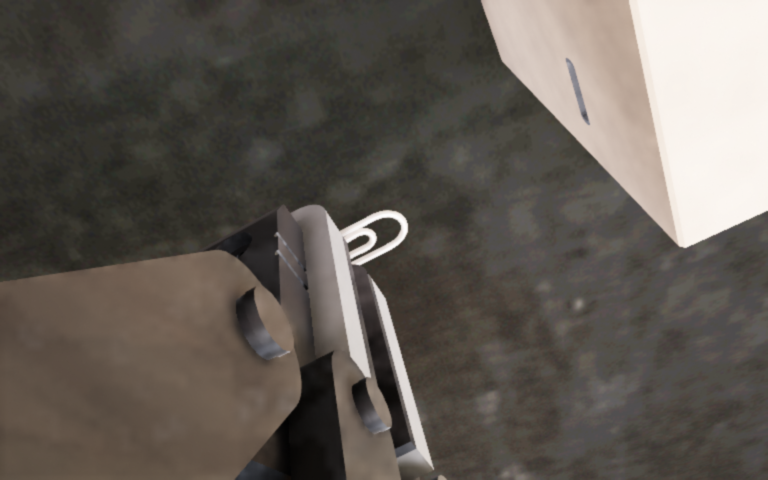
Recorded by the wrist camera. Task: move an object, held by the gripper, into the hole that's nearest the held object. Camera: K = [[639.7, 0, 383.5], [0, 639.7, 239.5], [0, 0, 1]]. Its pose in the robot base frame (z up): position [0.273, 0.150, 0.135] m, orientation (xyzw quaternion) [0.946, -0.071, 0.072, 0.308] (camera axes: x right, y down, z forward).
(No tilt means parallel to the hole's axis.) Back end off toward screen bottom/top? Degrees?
Toward screen bottom, 2°
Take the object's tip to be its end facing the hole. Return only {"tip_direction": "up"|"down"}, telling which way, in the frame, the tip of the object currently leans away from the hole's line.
{"tip_direction": "up"}
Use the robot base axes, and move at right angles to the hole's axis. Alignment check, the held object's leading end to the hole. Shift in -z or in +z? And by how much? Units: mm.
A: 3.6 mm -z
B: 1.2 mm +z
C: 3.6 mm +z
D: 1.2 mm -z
A
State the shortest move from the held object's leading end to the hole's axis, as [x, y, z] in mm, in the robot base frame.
[-1.6, 4.6, -3.6]
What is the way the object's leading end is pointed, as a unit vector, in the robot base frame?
[0.94, 0.33, -0.04]
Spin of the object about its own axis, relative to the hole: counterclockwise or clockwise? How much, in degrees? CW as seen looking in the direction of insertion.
Clockwise, 9 deg
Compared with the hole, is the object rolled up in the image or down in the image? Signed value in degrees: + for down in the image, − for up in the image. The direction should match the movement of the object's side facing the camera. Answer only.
9
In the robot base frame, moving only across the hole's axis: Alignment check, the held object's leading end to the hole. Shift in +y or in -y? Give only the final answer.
+y
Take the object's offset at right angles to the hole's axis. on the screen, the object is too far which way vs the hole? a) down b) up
a
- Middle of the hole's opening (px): (577, 92)
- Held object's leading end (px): (406, 219)
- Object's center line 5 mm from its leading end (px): (378, 234)
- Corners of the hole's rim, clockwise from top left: (566, 60), (573, 66), (589, 123), (581, 116)
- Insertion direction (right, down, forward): [0.90, -0.43, -0.11]
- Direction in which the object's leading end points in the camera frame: [0.89, -0.46, -0.07]
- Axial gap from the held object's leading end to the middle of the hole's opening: 32.1 mm
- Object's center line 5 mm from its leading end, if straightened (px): (377, 233)
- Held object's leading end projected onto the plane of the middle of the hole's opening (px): (595, 128)
